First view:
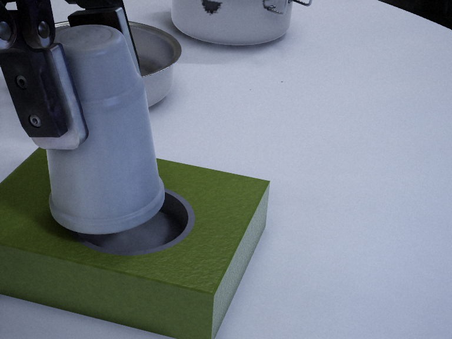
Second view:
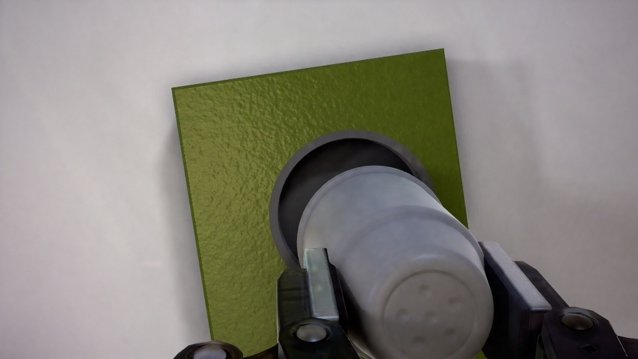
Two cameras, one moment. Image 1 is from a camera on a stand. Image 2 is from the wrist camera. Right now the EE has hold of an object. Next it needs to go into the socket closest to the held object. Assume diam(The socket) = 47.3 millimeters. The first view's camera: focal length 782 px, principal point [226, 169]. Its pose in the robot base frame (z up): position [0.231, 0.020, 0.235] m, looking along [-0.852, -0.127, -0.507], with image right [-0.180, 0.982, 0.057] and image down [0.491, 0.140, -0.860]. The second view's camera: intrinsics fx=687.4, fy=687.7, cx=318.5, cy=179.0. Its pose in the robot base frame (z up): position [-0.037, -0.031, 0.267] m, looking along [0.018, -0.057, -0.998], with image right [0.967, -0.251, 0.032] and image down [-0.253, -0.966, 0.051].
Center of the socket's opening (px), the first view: [130, 216]
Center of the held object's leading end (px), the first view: [108, 202]
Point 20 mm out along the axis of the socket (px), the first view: [130, 174]
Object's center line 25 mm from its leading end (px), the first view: [100, 148]
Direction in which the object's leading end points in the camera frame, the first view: [0.04, 0.85, 0.52]
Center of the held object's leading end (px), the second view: [372, 240]
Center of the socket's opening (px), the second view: [353, 214]
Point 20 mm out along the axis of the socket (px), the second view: [359, 221]
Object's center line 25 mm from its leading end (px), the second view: [387, 260]
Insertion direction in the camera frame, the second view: [-0.03, -0.05, 1.00]
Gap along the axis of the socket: 7.5 mm
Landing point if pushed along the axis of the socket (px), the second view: [369, 237]
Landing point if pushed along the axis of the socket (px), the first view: [108, 217]
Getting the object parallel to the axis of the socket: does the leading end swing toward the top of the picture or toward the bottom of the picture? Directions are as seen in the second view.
Down
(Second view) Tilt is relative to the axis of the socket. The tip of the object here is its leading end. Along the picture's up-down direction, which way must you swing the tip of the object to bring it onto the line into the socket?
Downward
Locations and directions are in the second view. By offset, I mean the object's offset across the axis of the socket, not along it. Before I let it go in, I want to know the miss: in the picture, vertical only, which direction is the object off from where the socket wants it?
Down
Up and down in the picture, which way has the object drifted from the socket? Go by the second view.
Down
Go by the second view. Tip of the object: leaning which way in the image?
Left
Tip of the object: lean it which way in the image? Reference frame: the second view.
Right
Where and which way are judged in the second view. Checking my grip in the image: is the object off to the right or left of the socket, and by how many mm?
Right, 5.1 mm
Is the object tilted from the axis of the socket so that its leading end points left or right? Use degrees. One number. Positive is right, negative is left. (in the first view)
6
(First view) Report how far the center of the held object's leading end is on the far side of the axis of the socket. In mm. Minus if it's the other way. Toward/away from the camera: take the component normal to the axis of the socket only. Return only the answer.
-0.4
